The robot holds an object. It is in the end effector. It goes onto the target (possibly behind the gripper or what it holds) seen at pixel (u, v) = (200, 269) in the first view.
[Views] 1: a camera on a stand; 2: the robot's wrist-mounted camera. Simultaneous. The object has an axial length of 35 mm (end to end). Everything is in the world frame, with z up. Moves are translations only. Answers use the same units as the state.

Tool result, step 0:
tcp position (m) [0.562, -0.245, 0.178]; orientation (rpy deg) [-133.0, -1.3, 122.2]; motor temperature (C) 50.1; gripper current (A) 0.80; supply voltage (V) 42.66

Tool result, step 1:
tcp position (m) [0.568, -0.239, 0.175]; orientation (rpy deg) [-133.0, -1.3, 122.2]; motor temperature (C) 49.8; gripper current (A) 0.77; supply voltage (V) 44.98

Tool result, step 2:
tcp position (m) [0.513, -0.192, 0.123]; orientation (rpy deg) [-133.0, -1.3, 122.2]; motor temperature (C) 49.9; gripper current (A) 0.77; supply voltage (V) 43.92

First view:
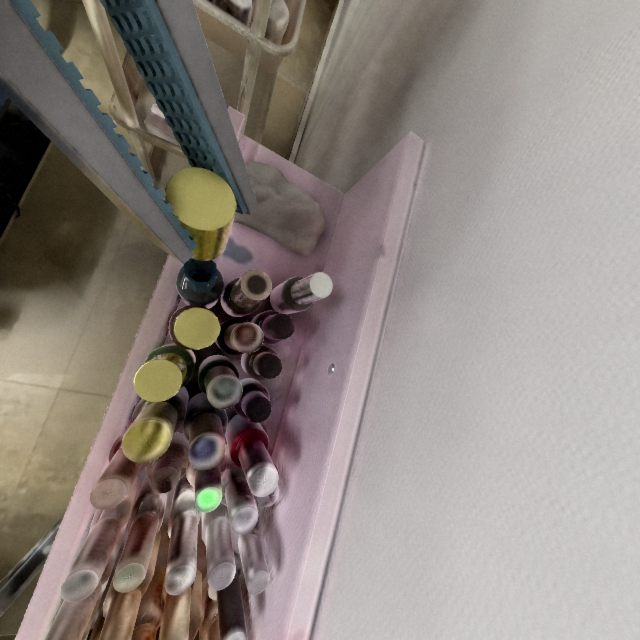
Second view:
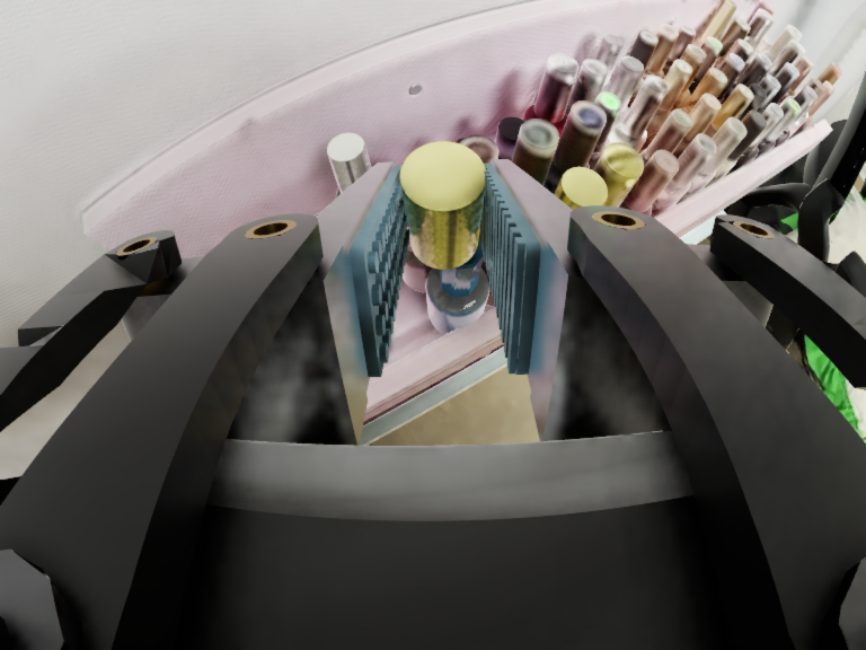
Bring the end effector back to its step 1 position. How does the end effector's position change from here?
[0.055, -0.047, 0.052]

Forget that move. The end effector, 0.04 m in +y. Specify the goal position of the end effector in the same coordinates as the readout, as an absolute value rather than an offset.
[0.513, -0.152, 0.123]
